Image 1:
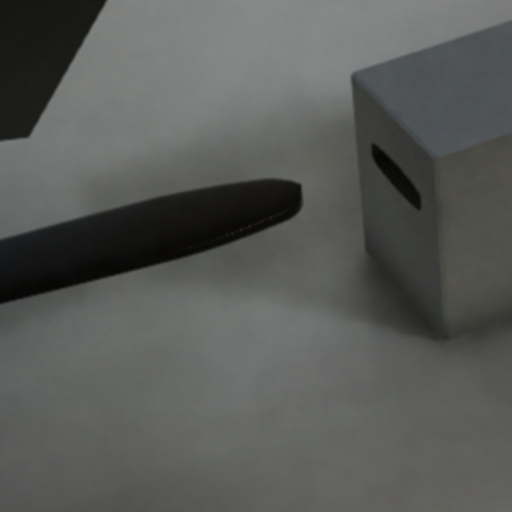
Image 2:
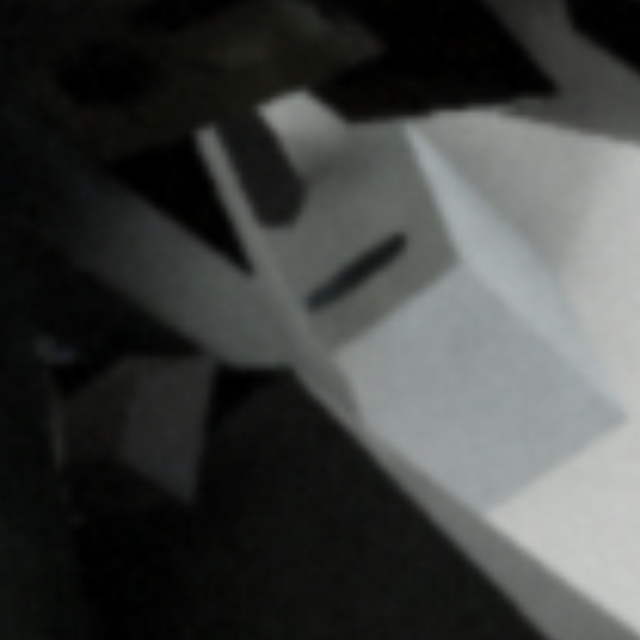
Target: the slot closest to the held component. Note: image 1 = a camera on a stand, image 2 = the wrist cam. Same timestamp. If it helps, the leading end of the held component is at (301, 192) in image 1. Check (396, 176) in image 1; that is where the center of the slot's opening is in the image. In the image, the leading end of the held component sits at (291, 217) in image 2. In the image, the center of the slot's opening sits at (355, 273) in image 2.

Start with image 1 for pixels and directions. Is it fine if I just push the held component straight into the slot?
No. Swing the held component's rear end 4° toward the bottom of the picture, pivoting on its leading end. Move the held component 2.1 mm toward the bottom of the picture and 0.8 mm away from the viewer. Then push it straight in.
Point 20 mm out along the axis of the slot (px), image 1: (261, 222)
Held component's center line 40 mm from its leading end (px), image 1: (13, 269)
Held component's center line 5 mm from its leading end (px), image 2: (264, 192)
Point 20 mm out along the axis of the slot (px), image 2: (247, 177)
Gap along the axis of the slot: 13.6 mm
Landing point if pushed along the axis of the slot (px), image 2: (363, 282)
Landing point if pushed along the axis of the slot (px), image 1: (392, 161)

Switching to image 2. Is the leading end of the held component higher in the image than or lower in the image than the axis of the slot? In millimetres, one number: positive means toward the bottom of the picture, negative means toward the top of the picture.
0.1

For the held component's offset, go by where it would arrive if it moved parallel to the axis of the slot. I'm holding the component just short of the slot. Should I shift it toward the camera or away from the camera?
I should shift it away from the camera.

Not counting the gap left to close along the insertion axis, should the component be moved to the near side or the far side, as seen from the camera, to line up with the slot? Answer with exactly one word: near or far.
far

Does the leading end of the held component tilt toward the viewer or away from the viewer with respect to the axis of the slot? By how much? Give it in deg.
Away, 4°

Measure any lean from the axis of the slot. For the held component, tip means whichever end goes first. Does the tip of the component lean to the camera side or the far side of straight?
It leans to the far side, by 4°.
